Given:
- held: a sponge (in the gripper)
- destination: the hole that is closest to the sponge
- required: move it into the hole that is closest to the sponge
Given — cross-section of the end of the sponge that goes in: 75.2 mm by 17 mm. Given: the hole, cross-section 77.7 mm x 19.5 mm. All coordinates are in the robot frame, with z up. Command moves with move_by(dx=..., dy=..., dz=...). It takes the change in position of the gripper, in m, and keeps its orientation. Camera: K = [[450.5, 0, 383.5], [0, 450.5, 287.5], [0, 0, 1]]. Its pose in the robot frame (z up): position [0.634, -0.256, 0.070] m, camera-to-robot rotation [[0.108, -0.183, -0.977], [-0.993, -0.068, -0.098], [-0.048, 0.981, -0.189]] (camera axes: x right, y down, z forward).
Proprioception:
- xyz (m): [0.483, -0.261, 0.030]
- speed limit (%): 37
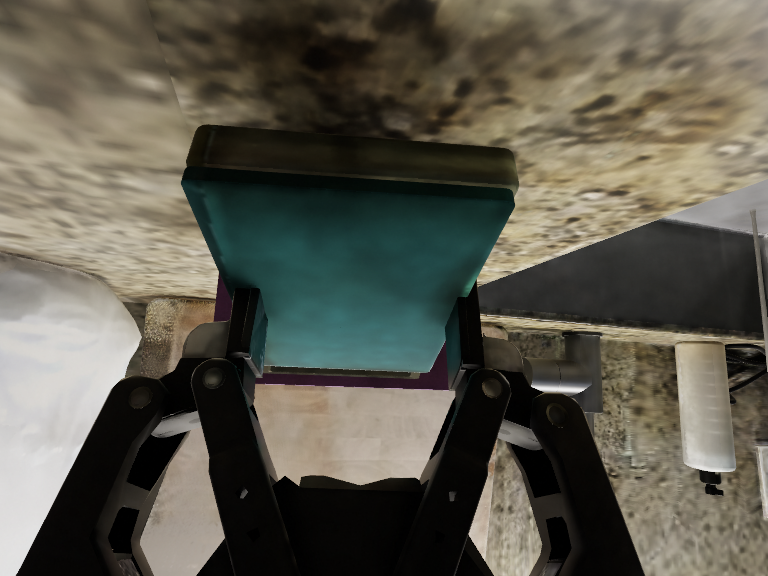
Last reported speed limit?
37%
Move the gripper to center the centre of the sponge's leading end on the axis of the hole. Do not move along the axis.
move_by(dx=0.000, dy=0.001, dz=0.000)
